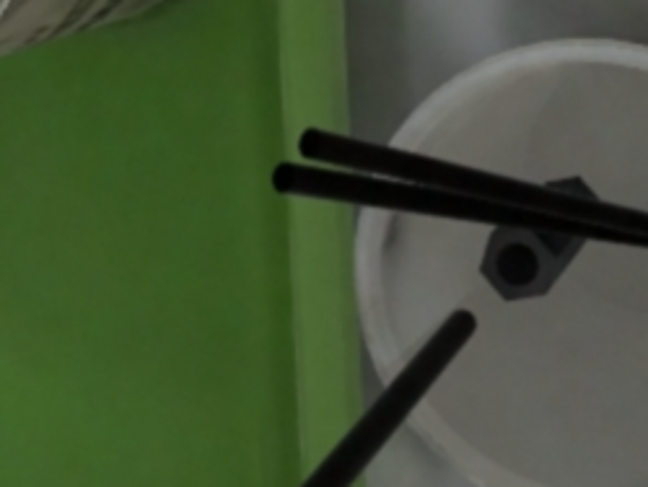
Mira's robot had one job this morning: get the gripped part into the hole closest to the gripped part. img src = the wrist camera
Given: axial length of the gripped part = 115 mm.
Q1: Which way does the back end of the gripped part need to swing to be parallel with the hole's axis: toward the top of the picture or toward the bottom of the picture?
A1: Up
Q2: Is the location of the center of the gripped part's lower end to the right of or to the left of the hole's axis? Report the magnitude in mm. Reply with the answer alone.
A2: 0.0 mm
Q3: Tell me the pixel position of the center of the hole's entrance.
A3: (517, 264)
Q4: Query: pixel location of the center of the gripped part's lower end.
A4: (462, 322)
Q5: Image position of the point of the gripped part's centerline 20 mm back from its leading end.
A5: (418, 375)
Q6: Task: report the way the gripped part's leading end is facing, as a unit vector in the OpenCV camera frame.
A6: [0.31, -0.17, 0.94]
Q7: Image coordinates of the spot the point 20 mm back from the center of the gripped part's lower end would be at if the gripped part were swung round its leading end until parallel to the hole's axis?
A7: (422, 366)
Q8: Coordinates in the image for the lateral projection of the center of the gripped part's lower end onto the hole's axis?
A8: (462, 323)
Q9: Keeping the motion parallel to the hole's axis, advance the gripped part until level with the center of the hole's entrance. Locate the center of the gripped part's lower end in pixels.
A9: (516, 263)
